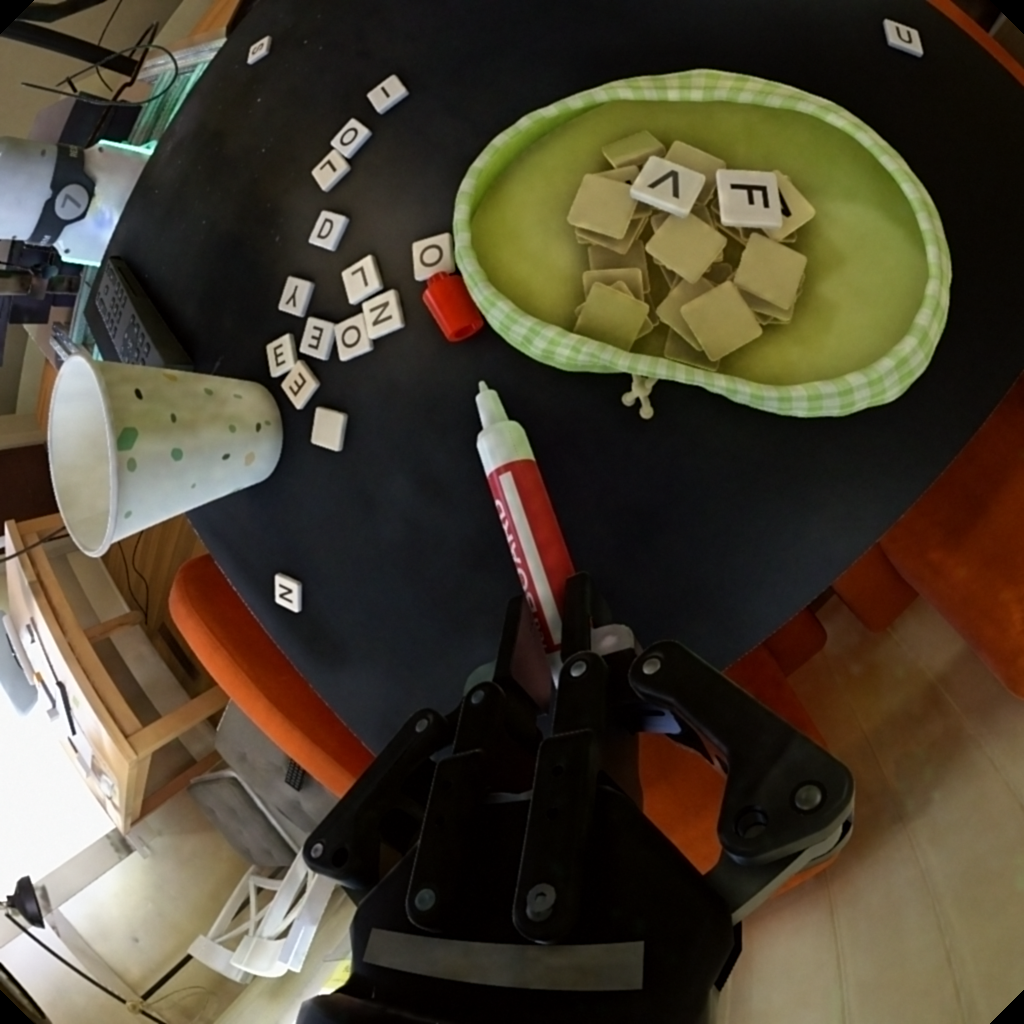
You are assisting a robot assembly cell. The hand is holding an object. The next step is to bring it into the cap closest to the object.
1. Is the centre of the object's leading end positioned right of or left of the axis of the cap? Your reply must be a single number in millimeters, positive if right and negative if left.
-4.2
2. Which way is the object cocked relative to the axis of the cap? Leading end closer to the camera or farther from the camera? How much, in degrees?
18° farther
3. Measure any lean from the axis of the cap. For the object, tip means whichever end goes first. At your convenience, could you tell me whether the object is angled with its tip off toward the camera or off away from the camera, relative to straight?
Away
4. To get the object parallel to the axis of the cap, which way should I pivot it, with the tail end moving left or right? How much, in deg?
7° right
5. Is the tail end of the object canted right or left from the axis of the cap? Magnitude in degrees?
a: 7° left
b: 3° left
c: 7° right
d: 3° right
a
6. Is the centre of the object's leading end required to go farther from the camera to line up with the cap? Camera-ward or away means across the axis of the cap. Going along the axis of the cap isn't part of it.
Yes
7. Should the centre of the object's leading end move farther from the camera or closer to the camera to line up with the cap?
Farther
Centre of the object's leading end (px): [481, 382]
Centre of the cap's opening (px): [466, 330]
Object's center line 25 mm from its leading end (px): [500, 438]
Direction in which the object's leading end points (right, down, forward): [-0.30, -0.92, 0.26]
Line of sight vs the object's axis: 59°
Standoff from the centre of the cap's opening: 24.2 mm
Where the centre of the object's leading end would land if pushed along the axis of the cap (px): [453, 330]
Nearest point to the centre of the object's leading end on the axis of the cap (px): [493, 381]
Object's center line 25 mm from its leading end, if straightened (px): [511, 439]
